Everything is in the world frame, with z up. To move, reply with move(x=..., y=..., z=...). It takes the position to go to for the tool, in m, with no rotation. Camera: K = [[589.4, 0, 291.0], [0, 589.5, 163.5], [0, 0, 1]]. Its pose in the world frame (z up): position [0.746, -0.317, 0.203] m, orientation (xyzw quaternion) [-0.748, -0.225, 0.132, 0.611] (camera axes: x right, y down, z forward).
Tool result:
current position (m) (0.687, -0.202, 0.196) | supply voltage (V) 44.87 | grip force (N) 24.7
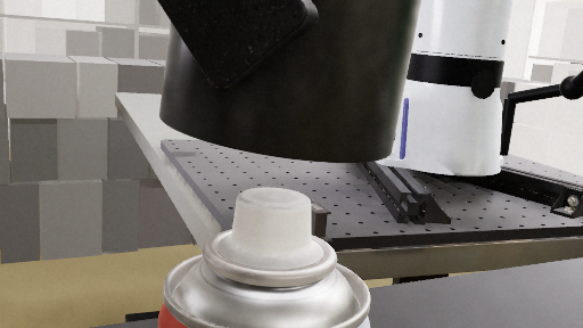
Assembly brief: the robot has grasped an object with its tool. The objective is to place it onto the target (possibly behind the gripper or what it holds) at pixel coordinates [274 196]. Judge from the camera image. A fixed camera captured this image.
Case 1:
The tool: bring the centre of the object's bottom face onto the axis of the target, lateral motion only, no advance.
move(x=0.686, y=-0.199, z=0.196)
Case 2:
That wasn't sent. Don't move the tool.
move(x=0.687, y=-0.202, z=0.196)
